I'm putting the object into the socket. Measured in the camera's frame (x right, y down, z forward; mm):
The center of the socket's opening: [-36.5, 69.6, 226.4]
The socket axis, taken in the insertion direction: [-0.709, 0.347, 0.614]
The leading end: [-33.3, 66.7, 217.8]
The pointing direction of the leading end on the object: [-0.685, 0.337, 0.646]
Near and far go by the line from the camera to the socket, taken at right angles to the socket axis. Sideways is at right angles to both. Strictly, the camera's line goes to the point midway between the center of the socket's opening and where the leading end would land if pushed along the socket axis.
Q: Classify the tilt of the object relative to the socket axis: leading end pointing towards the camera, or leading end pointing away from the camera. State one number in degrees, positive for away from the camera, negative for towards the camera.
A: 2
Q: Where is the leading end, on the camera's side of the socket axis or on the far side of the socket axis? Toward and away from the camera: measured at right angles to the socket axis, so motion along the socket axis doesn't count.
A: camera's side
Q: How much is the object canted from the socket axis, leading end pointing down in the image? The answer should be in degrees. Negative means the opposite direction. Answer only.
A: -1
